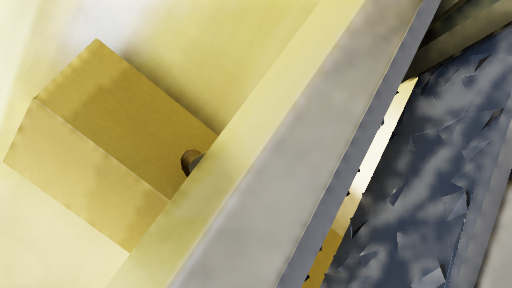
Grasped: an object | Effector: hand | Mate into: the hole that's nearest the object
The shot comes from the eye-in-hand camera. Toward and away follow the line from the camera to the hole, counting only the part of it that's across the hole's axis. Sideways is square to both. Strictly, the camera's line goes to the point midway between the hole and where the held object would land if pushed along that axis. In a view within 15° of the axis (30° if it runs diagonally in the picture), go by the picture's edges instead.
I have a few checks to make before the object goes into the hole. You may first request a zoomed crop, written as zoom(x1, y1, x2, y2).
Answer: zoom(110, 120, 250, 260)
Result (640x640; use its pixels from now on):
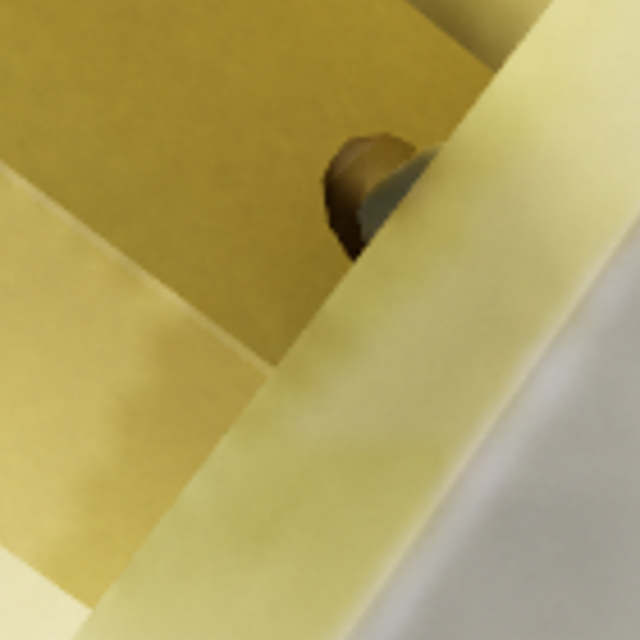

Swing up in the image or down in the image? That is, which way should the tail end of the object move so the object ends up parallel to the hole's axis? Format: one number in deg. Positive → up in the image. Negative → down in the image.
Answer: 0.3

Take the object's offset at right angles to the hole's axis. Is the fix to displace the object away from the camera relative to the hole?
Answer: Yes

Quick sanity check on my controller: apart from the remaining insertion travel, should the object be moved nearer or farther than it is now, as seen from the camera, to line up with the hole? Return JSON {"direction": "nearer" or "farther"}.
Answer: {"direction": "farther"}

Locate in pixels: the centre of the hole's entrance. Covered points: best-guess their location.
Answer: x=439, y=244

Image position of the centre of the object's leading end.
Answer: x=454, y=279

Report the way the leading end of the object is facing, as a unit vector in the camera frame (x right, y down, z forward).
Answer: [-0.52, 0.39, 0.76]

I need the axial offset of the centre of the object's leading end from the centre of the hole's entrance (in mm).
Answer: 2.9 mm

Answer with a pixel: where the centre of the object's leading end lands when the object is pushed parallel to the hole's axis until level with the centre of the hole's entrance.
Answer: x=428, y=298

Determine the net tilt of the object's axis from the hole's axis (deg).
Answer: 1.2°
